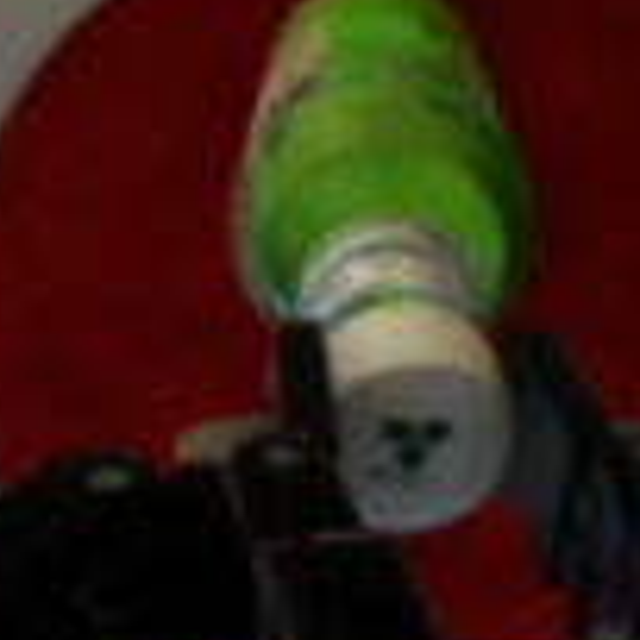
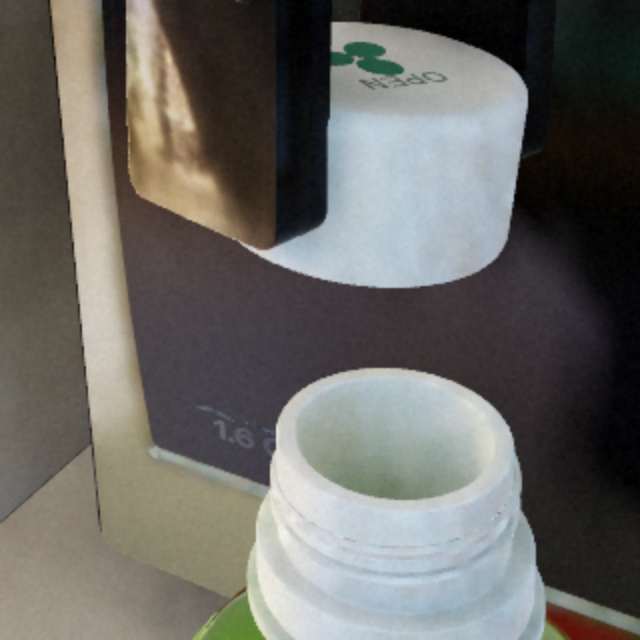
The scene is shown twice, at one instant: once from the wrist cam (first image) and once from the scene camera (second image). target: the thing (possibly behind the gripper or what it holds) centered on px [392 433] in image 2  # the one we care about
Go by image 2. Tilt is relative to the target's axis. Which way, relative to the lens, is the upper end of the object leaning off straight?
Away from the lens
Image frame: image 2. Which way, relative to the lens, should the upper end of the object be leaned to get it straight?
Toward the lens
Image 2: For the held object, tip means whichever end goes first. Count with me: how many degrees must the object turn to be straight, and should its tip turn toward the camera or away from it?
2 degrees, away from the camera.
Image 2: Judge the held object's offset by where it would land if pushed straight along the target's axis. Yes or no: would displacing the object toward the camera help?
Yes
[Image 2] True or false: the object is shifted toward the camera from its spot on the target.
False
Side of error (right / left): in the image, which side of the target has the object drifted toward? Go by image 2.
Left
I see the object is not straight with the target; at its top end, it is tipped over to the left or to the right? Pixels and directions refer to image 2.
It is tipped to the right.
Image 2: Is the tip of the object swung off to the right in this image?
No.
